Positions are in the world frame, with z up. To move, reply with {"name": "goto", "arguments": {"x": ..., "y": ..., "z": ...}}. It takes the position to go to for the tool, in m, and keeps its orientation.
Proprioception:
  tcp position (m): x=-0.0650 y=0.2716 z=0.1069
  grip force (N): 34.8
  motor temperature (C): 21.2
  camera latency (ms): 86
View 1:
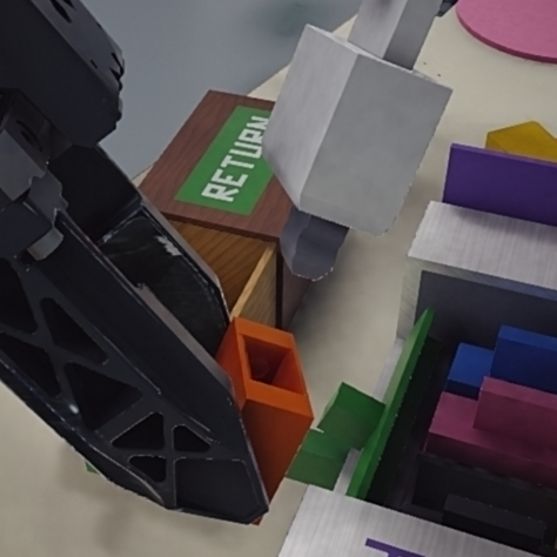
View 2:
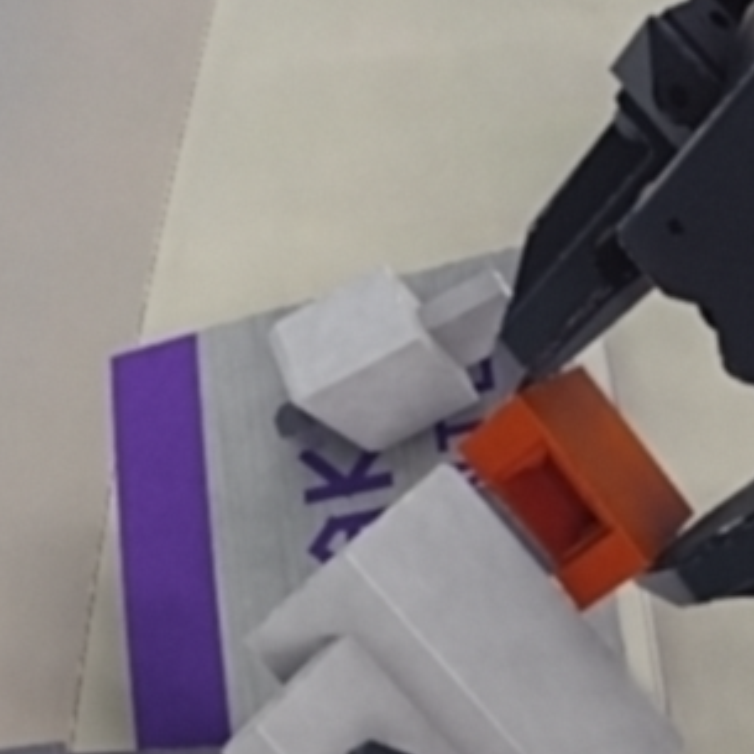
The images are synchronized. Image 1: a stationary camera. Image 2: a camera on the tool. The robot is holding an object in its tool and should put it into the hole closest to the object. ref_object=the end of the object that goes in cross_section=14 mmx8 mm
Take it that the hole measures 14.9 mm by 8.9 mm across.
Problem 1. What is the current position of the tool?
x=-0.0650 y=0.2716 z=0.1069
